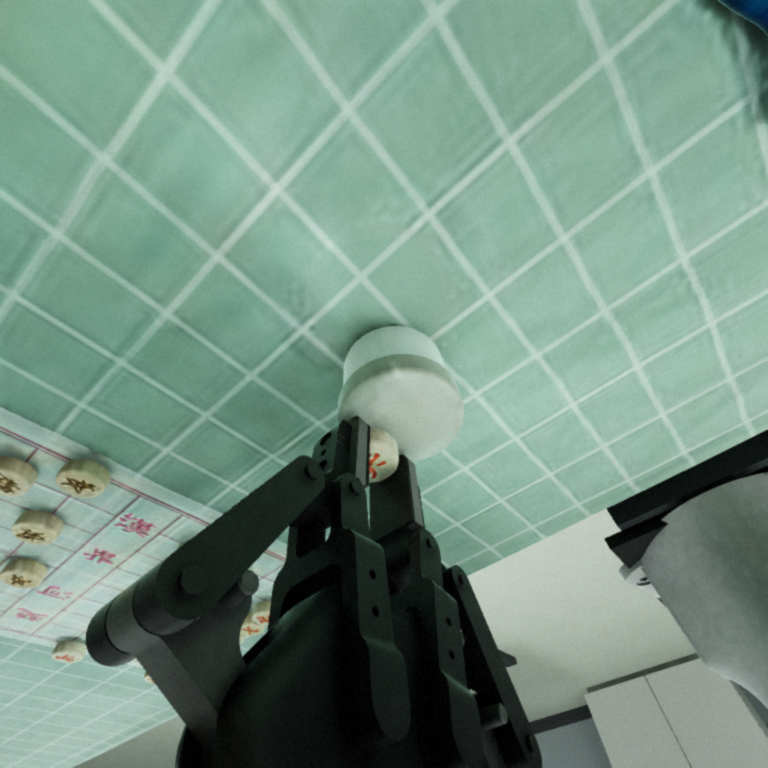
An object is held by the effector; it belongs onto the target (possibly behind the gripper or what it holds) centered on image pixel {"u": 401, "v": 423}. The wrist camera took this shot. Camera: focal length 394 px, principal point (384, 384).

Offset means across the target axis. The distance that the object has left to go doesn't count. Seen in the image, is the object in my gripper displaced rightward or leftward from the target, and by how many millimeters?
Leftward, 15.3 mm
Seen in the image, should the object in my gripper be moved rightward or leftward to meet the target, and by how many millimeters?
Rightward, 15.3 mm
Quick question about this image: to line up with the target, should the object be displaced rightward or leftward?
It should be displaced rightward.
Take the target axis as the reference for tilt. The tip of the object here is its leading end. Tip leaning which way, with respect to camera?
Away from the camera.
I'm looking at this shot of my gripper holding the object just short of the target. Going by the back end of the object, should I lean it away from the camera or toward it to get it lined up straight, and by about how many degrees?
Away from the camera, 4°
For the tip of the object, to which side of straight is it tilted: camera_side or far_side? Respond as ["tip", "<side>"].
["tip", "far_side"]
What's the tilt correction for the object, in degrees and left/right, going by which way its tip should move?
3° left
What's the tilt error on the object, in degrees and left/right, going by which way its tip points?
3° right
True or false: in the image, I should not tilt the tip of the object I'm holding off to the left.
False
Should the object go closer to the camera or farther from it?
Closer
